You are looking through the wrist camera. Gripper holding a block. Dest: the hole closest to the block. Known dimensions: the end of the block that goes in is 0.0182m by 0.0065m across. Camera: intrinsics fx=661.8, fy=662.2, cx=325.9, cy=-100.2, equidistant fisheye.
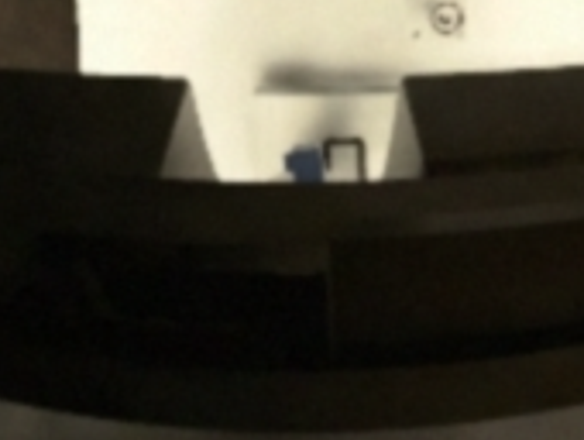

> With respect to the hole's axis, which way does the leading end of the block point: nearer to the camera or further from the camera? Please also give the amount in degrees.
Unclear from this view: somewhere between 3° nearer and 30° further. I'd look again from closer, or from another side.
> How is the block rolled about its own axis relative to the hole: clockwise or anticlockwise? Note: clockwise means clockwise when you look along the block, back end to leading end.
anticlockwise
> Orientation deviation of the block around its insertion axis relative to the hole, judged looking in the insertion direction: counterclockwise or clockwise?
counterclockwise
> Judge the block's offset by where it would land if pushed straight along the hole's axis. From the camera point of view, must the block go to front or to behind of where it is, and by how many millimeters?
To behind, 2.5 mm
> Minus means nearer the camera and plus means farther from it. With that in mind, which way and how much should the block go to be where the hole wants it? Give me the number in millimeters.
+2.5 mm
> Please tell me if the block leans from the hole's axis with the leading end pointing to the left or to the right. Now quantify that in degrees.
Unclear from this view: somewhere between 7° left and 26° right. I'd look again from closer, or from another side.
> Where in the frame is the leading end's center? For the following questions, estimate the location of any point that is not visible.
(309, 175)
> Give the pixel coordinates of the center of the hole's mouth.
(344, 177)
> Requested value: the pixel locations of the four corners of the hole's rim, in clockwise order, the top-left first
(330, 145), (358, 145), (358, 208), (330, 209)
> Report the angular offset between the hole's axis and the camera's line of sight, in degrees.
22
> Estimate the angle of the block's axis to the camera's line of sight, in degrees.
19
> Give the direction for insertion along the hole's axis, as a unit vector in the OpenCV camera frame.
[-0.01, 0.03, 1.00]
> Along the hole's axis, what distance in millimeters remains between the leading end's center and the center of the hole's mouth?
Unclear from this far: roughly 0 to 16 mm. A closer look would help.
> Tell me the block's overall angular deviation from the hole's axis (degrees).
4
